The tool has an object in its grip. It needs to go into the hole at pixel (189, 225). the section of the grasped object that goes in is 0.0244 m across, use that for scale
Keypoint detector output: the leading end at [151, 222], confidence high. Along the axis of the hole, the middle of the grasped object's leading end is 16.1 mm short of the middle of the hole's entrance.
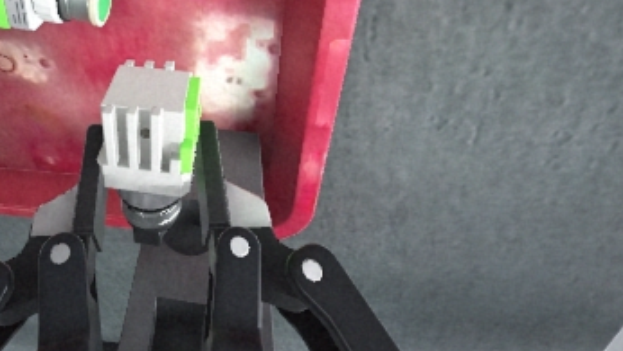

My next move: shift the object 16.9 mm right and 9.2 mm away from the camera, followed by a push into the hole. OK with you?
Not yet. Swing the object's rear end 2° toward the camera, pivoting on its leading end. Then make that move, and slide it straight in.
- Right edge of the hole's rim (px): [219, 227]
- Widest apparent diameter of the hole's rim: 61 px
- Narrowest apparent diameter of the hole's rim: 56 px
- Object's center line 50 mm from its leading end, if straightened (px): [151, 139]
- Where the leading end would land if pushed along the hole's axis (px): [151, 242]
